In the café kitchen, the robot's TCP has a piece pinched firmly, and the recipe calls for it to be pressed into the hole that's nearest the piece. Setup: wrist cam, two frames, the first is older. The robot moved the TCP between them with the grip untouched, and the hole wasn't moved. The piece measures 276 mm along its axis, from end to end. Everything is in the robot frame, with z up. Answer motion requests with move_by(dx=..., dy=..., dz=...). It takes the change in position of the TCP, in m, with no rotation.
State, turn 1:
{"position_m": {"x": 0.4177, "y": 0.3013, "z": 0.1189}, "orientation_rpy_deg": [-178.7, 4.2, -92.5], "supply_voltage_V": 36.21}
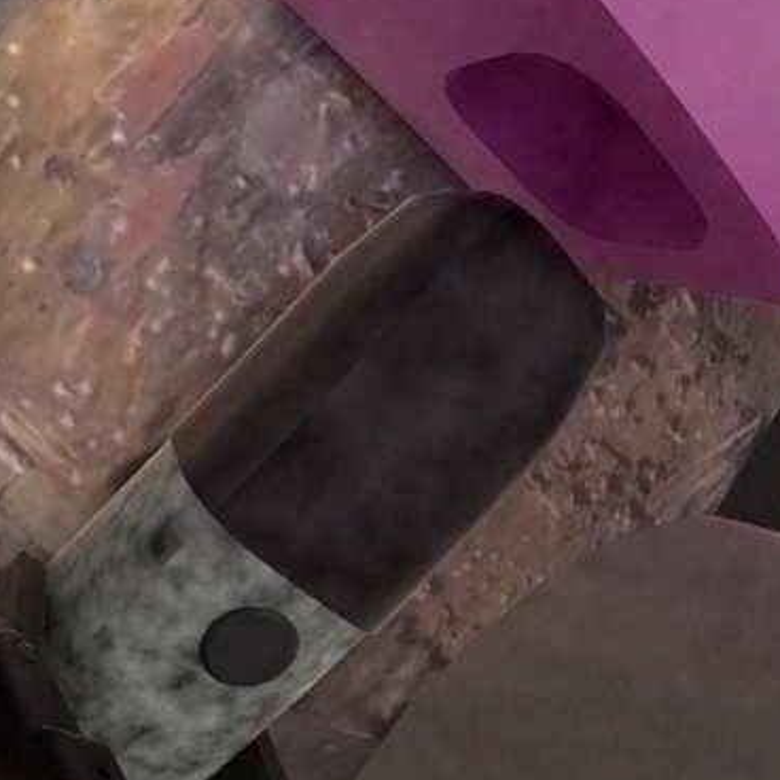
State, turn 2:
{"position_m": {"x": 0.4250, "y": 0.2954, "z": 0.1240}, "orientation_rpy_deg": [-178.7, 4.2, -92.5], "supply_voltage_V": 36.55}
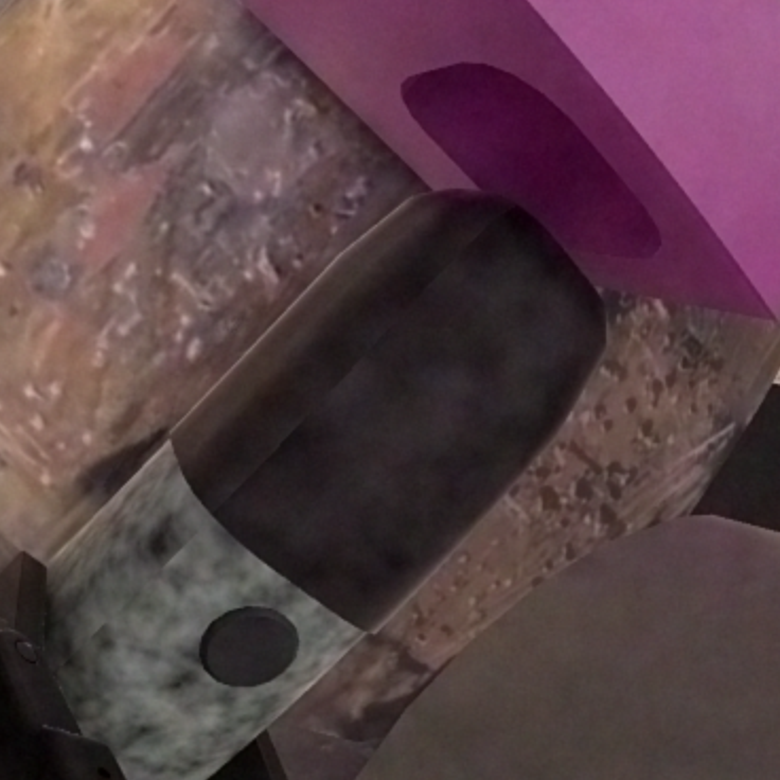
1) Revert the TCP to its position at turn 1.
move_by(dx=-0.0073, dy=0.0059, dz=-0.0051)

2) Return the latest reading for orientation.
[-178.7, 4.2, -92.5]
